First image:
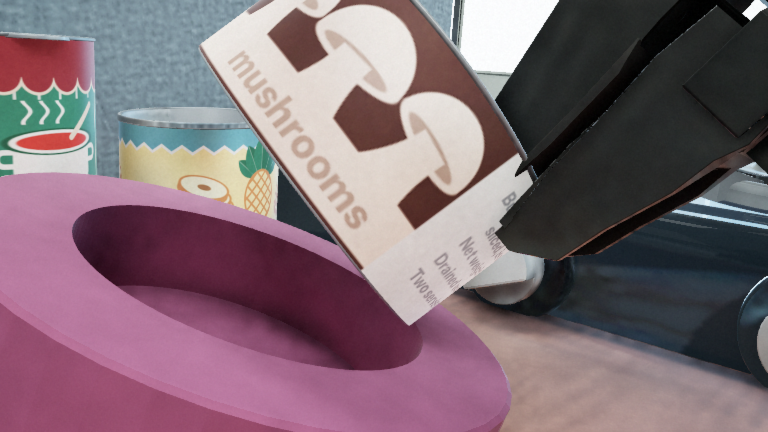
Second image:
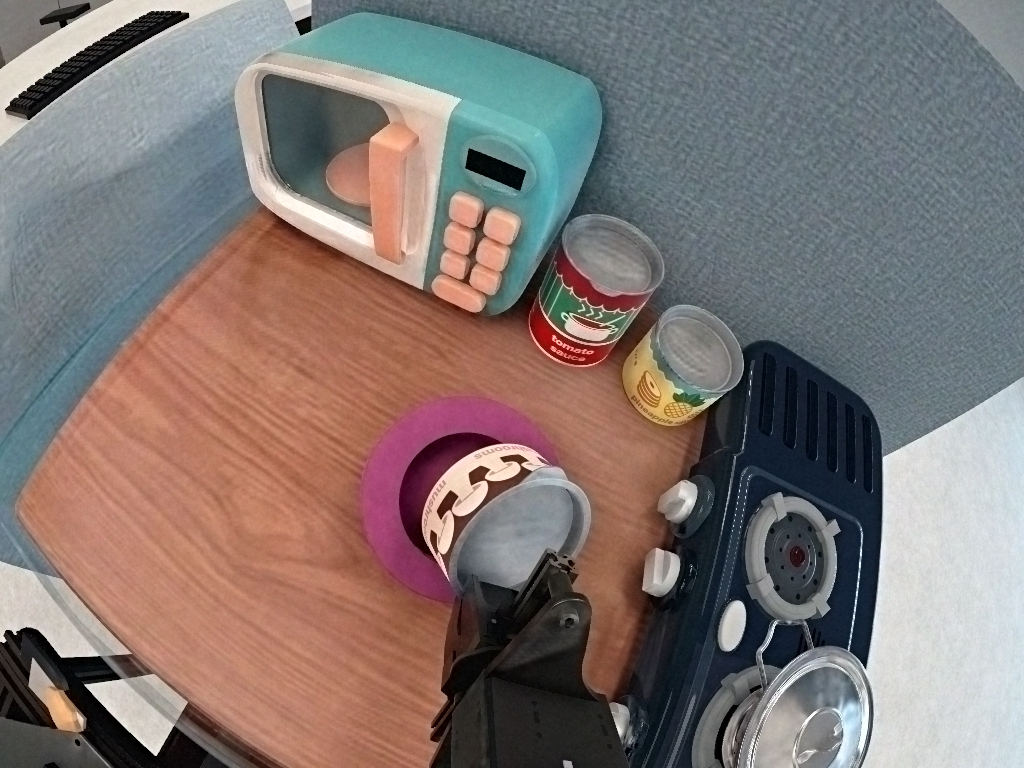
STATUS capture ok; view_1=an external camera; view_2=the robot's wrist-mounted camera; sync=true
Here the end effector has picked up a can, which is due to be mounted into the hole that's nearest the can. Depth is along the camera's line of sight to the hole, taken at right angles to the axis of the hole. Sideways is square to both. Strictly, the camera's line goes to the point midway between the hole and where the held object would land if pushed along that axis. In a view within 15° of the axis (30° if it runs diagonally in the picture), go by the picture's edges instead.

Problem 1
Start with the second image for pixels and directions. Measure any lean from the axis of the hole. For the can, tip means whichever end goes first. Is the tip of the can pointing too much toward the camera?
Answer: Yes

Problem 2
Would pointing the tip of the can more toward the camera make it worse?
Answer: Yes

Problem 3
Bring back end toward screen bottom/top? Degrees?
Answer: Toward screen top, 22.7°

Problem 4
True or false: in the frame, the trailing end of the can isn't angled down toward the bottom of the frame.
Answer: False

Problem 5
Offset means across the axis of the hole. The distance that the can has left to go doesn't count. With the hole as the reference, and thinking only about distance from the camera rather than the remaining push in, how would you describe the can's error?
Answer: Further from the camera than the target

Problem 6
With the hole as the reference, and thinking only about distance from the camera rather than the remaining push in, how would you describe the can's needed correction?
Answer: Closer to the camera

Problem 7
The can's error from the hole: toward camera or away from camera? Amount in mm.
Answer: Away from camera, 5 mm.
